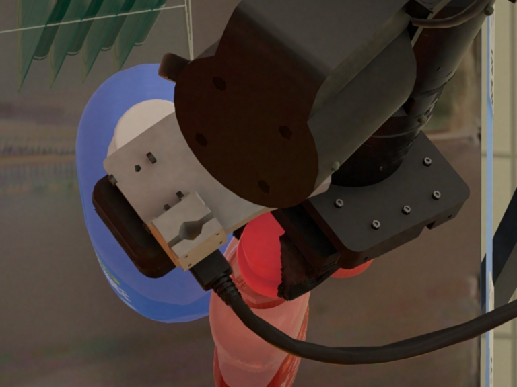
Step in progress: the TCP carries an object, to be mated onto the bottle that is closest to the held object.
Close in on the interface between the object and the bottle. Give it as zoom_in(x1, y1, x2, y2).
zoom_in(210, 160, 380, 330)
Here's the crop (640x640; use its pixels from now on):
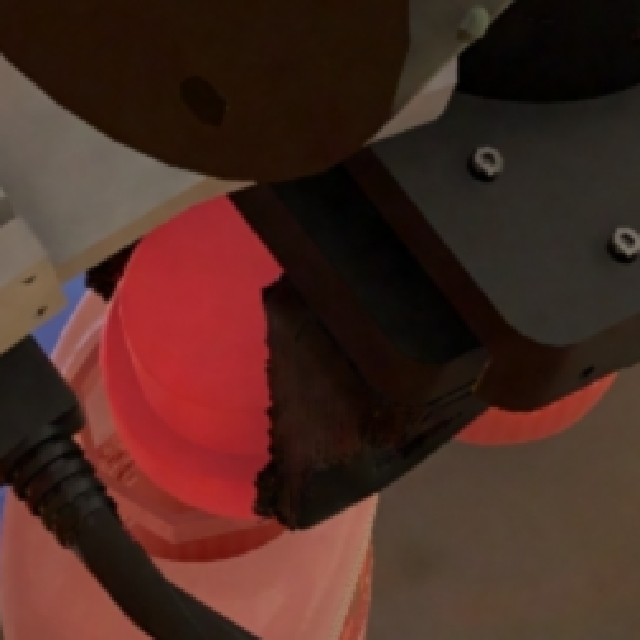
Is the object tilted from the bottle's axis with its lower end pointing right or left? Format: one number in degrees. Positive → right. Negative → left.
5
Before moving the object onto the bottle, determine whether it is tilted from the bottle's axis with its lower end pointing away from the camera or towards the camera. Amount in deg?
2° towards
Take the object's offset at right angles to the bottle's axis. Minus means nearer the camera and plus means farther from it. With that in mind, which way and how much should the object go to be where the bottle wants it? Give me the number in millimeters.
-2.9 mm
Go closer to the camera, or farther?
Closer.
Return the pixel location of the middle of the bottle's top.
(194, 405)
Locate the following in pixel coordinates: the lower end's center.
(257, 374)
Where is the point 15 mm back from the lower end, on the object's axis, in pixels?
(247, 331)
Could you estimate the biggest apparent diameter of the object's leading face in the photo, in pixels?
304
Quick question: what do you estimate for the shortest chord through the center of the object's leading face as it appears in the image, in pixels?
282
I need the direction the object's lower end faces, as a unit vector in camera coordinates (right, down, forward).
[0.09, 0.38, 0.92]
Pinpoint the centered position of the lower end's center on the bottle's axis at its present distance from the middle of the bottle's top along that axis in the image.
(194, 396)
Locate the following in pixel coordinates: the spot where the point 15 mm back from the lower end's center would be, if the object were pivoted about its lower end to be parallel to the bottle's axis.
(259, 336)
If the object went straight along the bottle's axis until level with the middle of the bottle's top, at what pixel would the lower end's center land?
(257, 384)
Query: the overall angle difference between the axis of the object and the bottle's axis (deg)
6
